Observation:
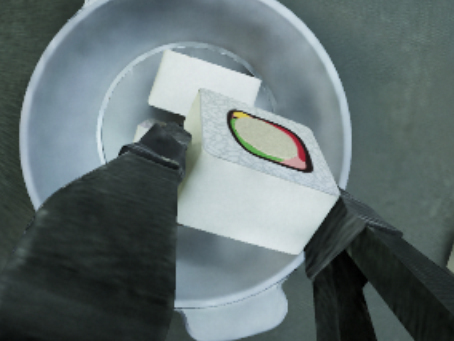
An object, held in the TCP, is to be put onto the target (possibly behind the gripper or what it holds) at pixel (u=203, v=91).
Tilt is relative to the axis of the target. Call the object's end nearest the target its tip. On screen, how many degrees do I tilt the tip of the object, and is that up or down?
23°, down

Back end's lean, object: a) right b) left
a

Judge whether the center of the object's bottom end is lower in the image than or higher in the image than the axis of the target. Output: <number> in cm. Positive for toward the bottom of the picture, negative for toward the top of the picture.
1.52

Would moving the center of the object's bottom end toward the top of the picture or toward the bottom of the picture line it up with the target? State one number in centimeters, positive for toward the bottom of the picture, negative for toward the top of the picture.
-1.52
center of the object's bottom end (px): [226, 135]
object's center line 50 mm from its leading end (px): [241, 232]
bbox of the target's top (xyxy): [147, 48, 259, 134]
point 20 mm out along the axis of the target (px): [202, 92]
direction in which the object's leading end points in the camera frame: [-0.09, -0.48, 0.87]

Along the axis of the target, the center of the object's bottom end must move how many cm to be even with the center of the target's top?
Hard to tell from nearly end-on: probably 0.00 to 1.80 cm. A side view would help.
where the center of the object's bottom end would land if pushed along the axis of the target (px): [225, 133]
